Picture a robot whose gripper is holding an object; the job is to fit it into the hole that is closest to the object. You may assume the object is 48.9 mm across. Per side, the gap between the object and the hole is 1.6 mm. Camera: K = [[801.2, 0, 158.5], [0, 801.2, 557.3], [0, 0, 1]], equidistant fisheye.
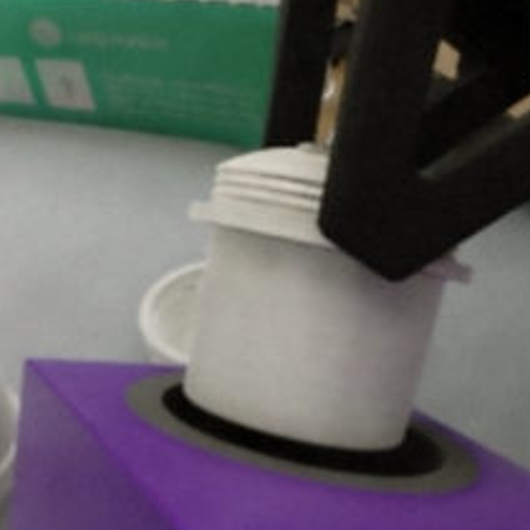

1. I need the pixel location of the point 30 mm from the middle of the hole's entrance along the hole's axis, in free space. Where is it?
x=339, y=257
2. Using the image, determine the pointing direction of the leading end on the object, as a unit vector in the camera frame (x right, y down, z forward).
[-0.17, 0.89, 0.41]
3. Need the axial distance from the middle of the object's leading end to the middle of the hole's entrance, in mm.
1 mm
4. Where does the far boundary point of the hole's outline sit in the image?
x=310, y=391
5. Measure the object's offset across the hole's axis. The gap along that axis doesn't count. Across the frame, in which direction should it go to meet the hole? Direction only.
right
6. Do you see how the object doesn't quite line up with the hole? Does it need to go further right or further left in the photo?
It needs to go further right.
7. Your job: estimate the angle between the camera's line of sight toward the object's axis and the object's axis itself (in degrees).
78°
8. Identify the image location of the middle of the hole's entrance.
x=305, y=421
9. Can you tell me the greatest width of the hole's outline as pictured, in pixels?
291 px
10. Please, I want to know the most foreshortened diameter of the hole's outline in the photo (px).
73 px
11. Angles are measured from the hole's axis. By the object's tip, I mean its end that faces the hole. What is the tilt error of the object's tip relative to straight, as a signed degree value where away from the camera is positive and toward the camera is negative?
-2°
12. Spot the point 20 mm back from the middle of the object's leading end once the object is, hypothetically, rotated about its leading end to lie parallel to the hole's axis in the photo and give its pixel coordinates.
x=315, y=304
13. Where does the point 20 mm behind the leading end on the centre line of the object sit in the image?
x=317, y=304
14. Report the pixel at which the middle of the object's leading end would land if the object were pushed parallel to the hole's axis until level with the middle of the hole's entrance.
x=291, y=419
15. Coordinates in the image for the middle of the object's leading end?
x=293, y=413
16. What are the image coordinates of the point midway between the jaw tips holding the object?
x=311, y=242
